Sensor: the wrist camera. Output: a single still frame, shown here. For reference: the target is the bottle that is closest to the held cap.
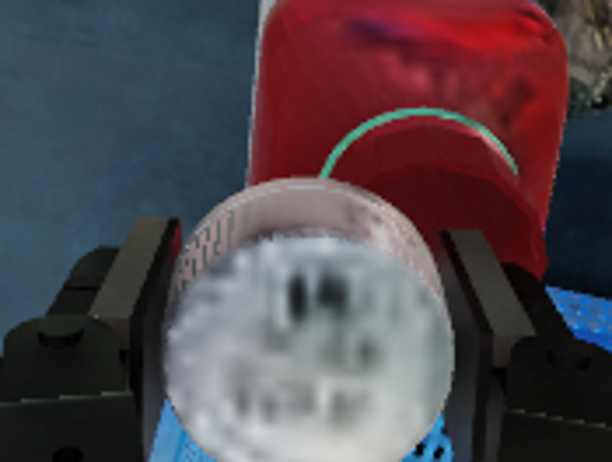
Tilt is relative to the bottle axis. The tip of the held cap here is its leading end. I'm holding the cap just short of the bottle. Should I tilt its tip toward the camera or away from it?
Toward the camera.

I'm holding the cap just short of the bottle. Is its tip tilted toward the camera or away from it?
Away from the camera.

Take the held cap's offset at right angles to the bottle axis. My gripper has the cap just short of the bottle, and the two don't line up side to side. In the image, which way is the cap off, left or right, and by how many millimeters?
Left, 19.9 mm

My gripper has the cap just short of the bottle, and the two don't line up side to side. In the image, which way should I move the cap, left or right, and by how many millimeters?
Right, 19.9 mm

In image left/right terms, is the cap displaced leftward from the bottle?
Yes
